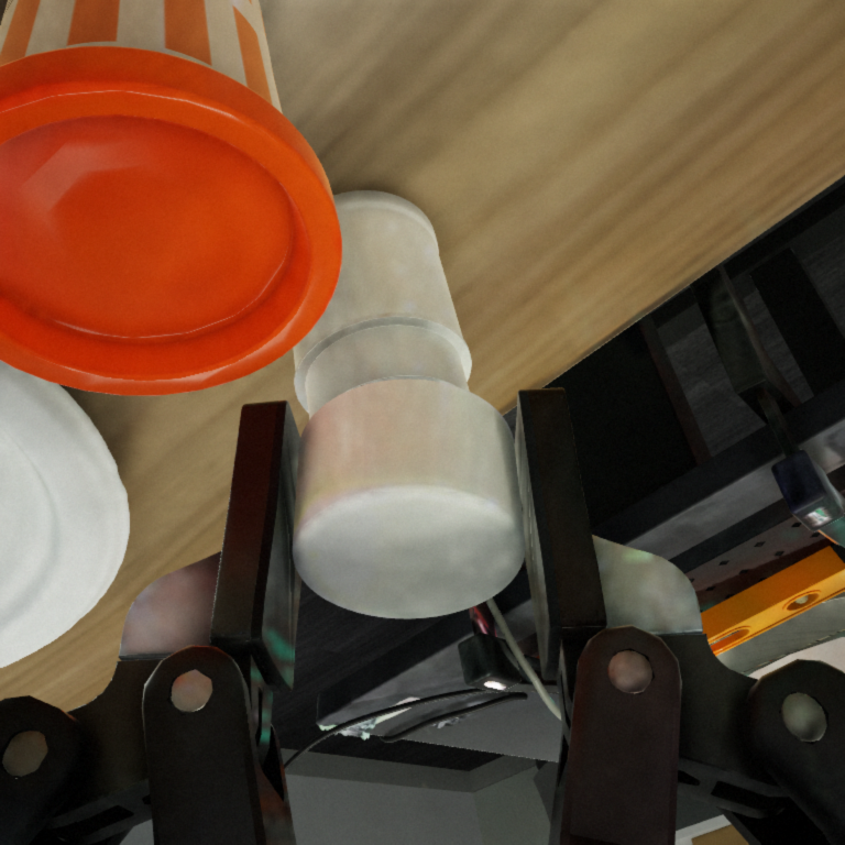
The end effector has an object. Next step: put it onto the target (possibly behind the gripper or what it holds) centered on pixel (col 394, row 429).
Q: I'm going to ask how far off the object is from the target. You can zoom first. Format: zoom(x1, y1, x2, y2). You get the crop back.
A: zoom(110, 80, 630, 600)
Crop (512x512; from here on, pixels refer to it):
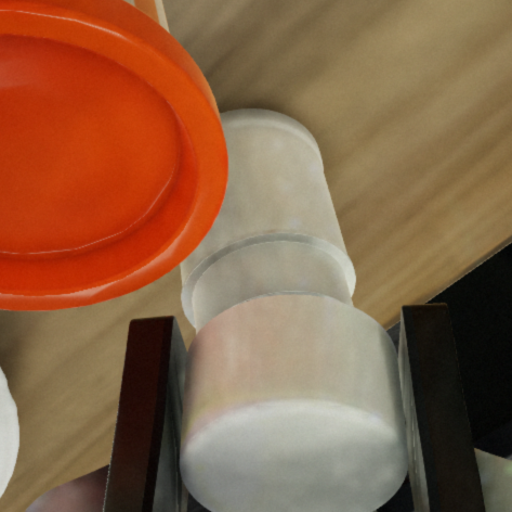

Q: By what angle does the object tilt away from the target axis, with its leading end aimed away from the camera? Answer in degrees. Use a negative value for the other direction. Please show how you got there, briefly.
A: If it were straight, the object would be seen about 56° from end-on
It's seen about 50° from end-on
Its tail end leans 56 - 50 = 6° nearer to the camera, so its leading end points further from the camera
Final answer: +6

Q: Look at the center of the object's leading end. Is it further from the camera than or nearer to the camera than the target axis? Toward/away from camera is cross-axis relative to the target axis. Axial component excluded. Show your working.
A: Leading end at (292, 368), target at (279, 344)
Gap along the axis ≈ 17.8 mm
Pushed straight on, it lands at (275, 280)
Its miss has a component of 63.2 px nearer to the camera
Scale that way ≈ 3.52 px/mm
Offset = 63.2 / 3.52 = 18.0 mm
Final answer: Nearer

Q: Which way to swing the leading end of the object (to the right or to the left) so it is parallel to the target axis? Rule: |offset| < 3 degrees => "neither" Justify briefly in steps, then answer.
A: Leading end at (292, 368)
20 mm back along its center line: (294, 477)
If it were straight, that would be at (314, 483)
The difference has a component of 18.4 px to the left
At about 7.13 px/mm, that's 18.4 / 7.13 = 2.6 mm
Its tail end leans asin(2.6 / 20) = 7° that way, so its leading end points to the right
Final answer: Left

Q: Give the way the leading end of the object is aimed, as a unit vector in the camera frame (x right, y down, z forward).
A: [-0.03, -0.74, 0.67]
